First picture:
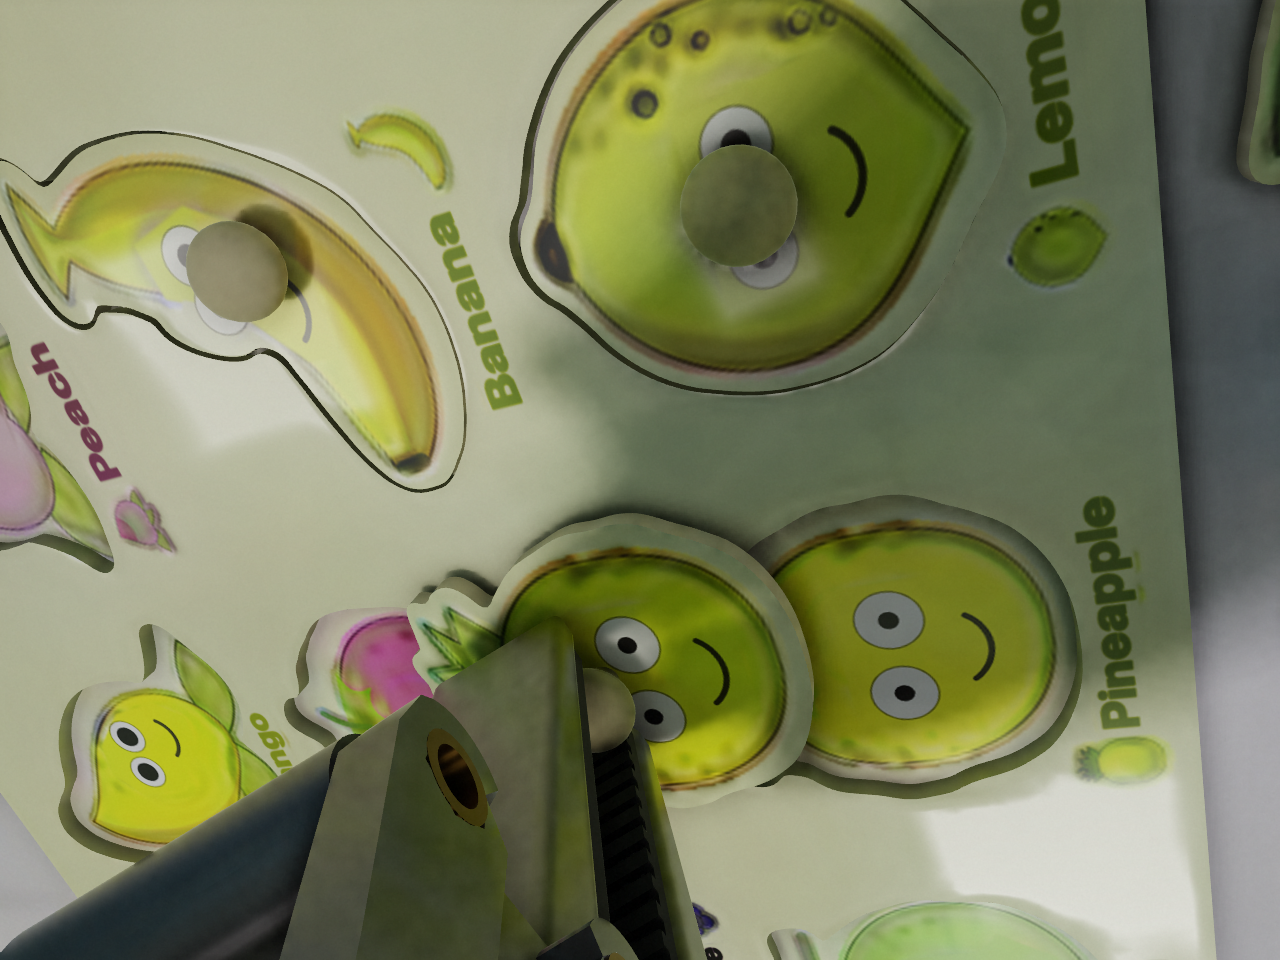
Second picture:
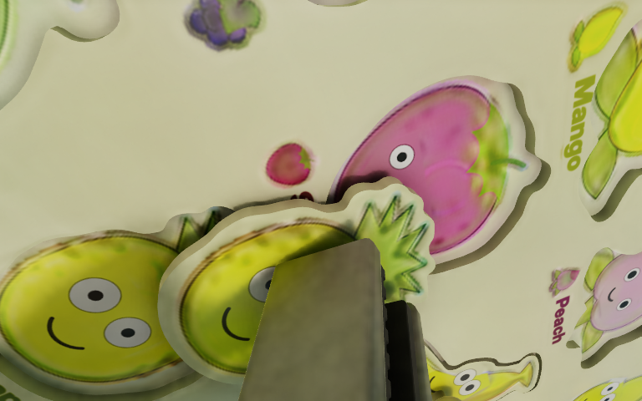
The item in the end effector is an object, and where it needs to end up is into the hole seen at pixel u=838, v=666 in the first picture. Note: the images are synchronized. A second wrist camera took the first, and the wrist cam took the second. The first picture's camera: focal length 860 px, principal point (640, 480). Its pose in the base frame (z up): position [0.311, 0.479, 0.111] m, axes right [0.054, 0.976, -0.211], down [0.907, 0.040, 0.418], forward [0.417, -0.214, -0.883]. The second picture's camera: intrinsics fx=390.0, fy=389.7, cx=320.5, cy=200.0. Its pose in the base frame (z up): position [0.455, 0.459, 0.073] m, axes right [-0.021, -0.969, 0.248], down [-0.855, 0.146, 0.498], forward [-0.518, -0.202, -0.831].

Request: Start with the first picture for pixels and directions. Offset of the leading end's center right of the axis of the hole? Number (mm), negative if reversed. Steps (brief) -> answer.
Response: Leading end at (605, 671), hole at (838, 666)
Gap along the axis ≈ 1.9 mm
Pushed straight in, it lands at (608, 663)
Its miss has a component of 225.1 px left
Scale that way ≈ 6.7 px/mm
Offset = 225.1 / 6.7 = 33.6 mm
So: -33.6

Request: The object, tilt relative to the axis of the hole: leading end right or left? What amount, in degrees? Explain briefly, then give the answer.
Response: Leading end at (605, 671)
10 mm back along its center line: (585, 714)
If it were straight, that would be at (587, 714)
The difference has a component of 2.1 px left
At about 6.91 px/mm, that's 2.1 / 6.91 = 0.3 mm
Its rear end leans asin(0.3 / 10) = 2° that way, so its leading end points right
So: 2 deg right

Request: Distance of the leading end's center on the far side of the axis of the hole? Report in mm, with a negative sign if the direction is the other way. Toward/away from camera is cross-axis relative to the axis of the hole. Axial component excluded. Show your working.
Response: The first picture: leading end at (605, 671), hole at (838, 666)
The second picture: leading end at (307, 283), hole at (150, 318)
Let g be the gap along the axis, d the offset away from the first picture's camera, and s the offset to the right in the first picture
s ≈ -33.6 mm
In the first picture it looks 2.9 mm out along the axis: 0.6 g + 0.78 d + 0.17 s = 2.9
In the second picture it looks -8.6 mm out along the axis: 0.72 g - 0.69 d + 0.1 s = -8.6
Solving: g = 1.9 mm, d = 9.6 mm
So: 9.6
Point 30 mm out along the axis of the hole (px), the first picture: (836, 825)
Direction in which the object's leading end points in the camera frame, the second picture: [-0.28, -0.49, 0.83]
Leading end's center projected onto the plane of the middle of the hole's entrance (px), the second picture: (305, 278)

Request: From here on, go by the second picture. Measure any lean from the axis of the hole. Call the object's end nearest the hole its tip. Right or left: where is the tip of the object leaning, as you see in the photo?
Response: left

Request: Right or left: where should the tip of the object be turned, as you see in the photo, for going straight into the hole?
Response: right

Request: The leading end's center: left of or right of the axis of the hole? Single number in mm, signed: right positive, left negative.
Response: 34.4

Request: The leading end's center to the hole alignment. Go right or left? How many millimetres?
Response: 34.4 mm left
